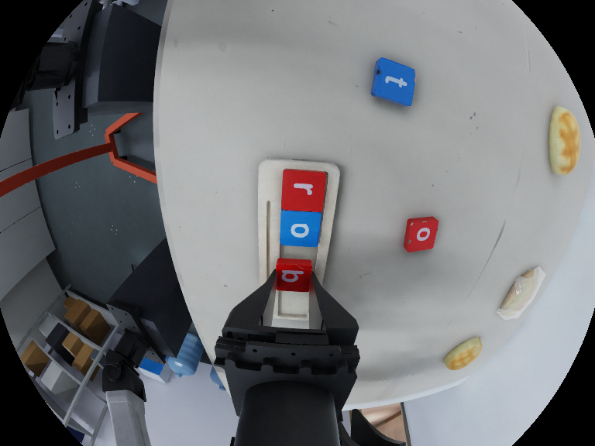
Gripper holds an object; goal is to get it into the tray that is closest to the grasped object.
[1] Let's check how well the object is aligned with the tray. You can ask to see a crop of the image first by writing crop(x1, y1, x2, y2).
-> crop(170, 170, 370, 370)
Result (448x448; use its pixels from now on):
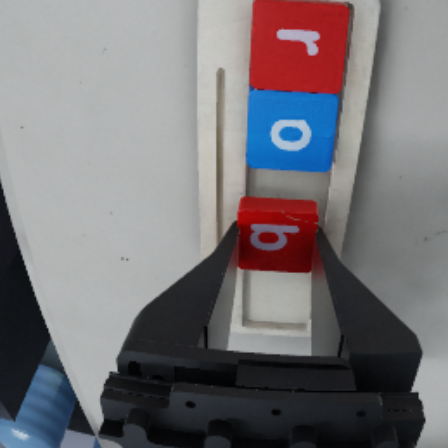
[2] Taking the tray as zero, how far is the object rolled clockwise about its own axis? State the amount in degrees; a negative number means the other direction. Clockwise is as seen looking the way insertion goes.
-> -1
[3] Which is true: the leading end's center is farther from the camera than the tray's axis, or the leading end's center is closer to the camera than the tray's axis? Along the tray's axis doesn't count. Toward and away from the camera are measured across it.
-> Closer
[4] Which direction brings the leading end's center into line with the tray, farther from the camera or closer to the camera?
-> Farther
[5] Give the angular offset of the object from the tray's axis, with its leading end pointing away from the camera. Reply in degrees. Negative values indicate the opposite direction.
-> 1
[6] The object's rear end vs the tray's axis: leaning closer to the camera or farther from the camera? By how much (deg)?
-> 1° closer
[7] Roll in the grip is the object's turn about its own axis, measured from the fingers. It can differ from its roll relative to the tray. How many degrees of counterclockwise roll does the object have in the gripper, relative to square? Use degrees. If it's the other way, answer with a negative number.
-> 1
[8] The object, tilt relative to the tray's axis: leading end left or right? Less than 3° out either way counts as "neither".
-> neither
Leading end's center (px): [277, 229]
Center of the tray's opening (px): [281, 256]
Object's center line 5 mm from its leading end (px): [276, 236]
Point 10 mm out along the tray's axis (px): [281, 272]
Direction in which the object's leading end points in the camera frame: [0.01, -0.43, 0.91]
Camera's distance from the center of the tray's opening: 21.2 cm
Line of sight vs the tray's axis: 42°
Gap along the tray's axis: 2.1 mm
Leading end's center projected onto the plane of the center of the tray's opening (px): [277, 226]
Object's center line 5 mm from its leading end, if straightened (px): [276, 237]
